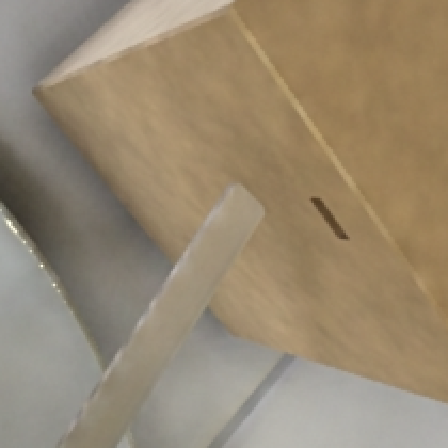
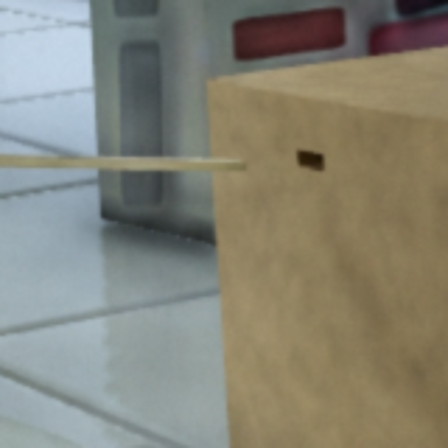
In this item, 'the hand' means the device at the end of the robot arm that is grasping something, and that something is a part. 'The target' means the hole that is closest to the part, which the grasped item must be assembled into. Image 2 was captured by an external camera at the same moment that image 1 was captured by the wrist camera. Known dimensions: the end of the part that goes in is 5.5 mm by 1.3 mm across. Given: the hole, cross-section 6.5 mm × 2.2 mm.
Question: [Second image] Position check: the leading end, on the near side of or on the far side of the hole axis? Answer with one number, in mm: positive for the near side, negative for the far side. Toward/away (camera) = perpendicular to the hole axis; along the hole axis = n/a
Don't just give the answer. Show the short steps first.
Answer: The second image: leading end at (237,165), hole at (310,160)
The first image: leading end at (249,196), hole at (329,218)
Let g be the gap along the axis, d the offset away from the second image's camera, and s the offset downward in the second image
s ≈ -0.8 mm
In the second image it looks 9.4 mm out along the axis: 0.87 g + 0.49 d = 9.4
In the first image it looks -8.1 mm across the axis (right is positive): -0.96 d - 0.27 s = -8.1
Solving: g = 5.9 mm, d = 8.7 mm
Answer: -8.7

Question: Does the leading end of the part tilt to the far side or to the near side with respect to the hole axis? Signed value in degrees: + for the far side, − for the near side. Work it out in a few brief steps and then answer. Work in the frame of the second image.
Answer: If it were straight, the part would be seen about 62° from end-on
It's seen about 53° from end-on
Its back end leans 62 - 53 = 9° to the near side, so its leading end points to the far side
Answer: 9

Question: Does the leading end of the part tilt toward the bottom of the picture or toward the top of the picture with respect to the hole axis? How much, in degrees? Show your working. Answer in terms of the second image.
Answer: Leading end at (237,165)
20 mm back along its center line: (107,162)
If it were straight, that would be at (97,186)
The difference has a component of 21.6 px toward the top of the picture
At about 8.04 px/mm, that's 21.6 / 8.04 = 2.7 mm
Its back end leans asin(2.7 / 20) = 8° that way, so its leading end points toward the bottom of the picture
Answer: down, 8°

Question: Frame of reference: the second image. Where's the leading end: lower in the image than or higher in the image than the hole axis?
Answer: higher
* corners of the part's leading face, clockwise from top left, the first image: (230,181), (236,179), (268,211), (261,212)
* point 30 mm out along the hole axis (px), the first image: (149,407)
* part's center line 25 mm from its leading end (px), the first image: (126,382)
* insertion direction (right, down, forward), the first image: [0.69, -0.70, 0.21]
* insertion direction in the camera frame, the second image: [0.89, -0.14, 0.43]
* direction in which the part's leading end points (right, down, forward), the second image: [0.82, 0.00, 0.57]
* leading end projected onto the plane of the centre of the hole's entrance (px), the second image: (277,159)
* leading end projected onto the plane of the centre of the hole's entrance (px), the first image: (284,161)
